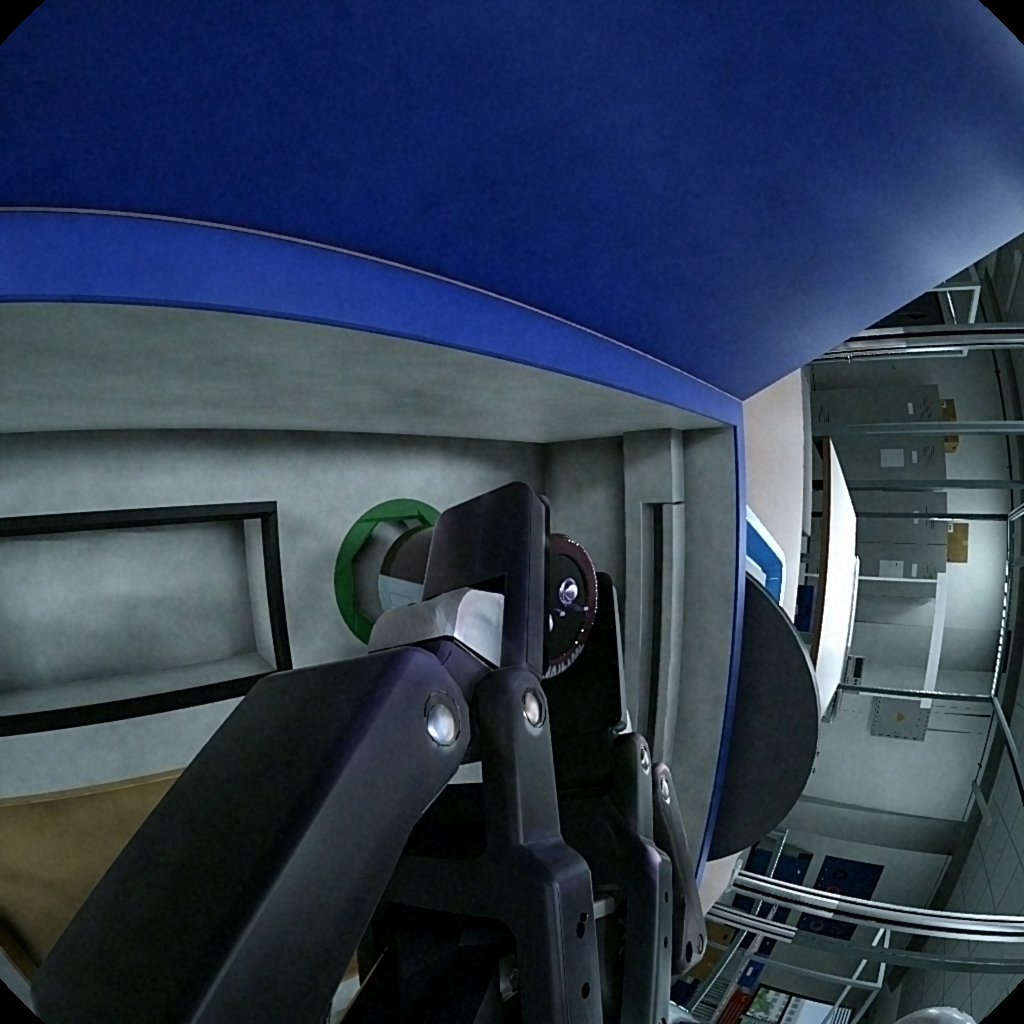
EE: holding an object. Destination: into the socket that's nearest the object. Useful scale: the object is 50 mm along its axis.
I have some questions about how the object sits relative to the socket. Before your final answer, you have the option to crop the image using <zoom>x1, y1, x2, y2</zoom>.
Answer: <zoom>220, 400, 630, 810</zoom>
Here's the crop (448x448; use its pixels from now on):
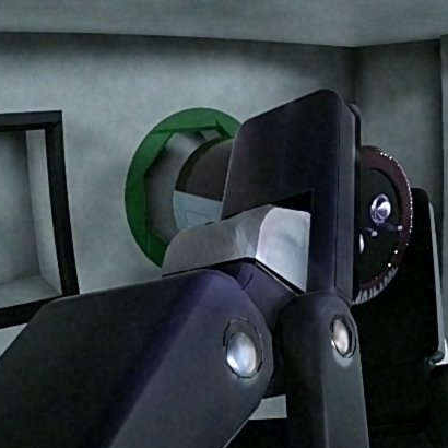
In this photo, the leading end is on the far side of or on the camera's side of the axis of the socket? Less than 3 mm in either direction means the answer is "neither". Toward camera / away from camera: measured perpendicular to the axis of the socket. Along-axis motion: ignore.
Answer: neither
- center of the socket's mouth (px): [201, 193]
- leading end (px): [223, 196]
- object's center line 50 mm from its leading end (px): [385, 230]
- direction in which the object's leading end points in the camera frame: [-0.72, -0.02, 0.70]
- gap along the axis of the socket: 6.9 mm
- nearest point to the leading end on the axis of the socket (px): [217, 196]
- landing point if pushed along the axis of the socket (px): [207, 193]
